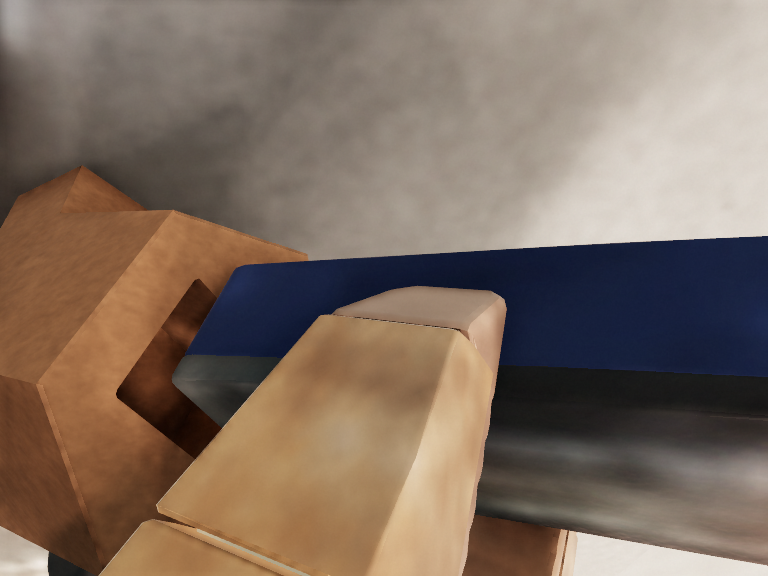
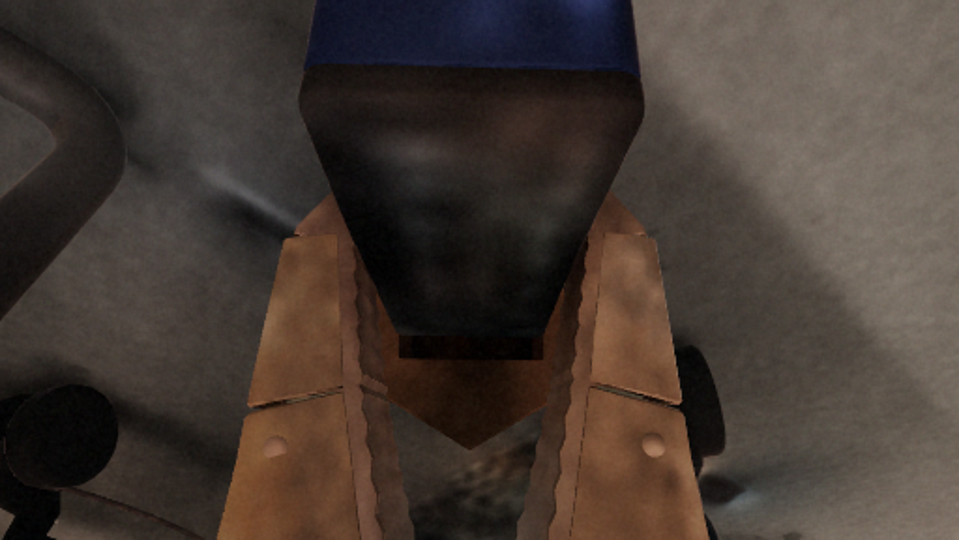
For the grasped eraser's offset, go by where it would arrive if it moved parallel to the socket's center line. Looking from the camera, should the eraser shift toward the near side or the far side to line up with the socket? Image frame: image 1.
Near side

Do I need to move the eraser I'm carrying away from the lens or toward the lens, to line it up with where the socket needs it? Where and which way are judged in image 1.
I need to move it toward the lens.

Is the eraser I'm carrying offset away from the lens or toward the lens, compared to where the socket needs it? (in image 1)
It's offset away from the lens.

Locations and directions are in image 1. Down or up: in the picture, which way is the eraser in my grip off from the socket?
up

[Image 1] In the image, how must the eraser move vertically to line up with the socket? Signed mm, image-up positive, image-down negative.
-5.0 mm

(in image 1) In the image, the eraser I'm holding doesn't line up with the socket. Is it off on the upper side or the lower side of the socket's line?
upper

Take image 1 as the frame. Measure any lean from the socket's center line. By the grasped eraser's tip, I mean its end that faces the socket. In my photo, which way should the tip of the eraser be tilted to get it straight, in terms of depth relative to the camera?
Away from the camera

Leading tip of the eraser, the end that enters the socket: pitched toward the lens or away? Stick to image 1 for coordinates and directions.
Toward the lens

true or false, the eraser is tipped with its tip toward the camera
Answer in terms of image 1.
true

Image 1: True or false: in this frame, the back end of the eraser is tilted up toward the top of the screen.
True
